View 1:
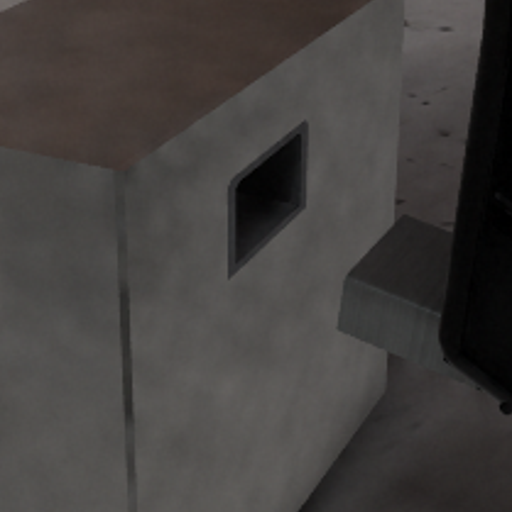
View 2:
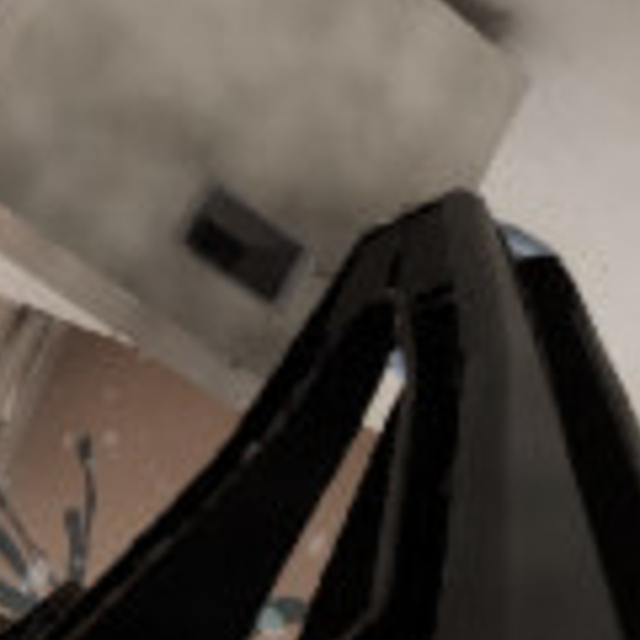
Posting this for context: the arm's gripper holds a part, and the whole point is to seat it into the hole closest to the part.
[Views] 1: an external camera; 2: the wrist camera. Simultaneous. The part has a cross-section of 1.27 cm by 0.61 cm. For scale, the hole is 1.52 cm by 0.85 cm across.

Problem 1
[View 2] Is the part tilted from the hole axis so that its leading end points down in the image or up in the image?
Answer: Down
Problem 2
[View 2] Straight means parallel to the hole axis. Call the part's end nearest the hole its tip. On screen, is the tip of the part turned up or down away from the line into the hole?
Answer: down
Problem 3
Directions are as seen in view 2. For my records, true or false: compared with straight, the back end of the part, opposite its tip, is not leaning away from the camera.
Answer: False
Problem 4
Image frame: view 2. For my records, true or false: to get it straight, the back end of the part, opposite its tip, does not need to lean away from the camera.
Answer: True
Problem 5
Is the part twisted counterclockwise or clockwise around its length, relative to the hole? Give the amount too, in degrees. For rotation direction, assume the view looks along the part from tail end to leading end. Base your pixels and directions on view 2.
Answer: Counterclockwise, 6°
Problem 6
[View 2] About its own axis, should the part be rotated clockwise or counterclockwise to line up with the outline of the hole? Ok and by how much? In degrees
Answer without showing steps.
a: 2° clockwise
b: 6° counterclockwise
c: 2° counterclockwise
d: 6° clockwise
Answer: d
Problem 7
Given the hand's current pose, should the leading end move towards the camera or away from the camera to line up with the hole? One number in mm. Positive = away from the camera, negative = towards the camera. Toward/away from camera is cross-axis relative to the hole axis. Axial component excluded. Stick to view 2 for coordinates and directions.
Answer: -7.9
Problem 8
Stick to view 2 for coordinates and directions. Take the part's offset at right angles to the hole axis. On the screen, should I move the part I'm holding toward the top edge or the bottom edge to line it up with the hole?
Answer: top
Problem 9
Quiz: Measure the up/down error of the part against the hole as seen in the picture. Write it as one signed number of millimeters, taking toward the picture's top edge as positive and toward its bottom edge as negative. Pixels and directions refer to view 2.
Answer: -3.1 mm
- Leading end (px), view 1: [371, 269]
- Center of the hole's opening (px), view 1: [269, 195]
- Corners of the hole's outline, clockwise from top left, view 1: [235, 184], [301, 130], [300, 205], [235, 264]
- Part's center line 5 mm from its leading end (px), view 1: [420, 288]
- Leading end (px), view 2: [356, 276]
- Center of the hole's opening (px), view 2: [244, 245]
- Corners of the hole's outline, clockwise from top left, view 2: [215, 183], [304, 248], [273, 305], [181, 241]
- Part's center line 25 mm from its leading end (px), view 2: [509, 260]
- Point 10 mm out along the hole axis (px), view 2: [282, 246]
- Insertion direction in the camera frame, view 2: [-0.53, 0.12, 0.84]
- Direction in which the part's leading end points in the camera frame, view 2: [-0.64, 0.20, 0.74]
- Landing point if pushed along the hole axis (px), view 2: [297, 272]
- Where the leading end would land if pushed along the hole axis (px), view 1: [232, 238]
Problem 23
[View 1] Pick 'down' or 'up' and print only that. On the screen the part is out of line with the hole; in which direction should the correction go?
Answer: up
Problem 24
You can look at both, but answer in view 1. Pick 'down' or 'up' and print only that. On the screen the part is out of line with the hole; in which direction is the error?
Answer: down
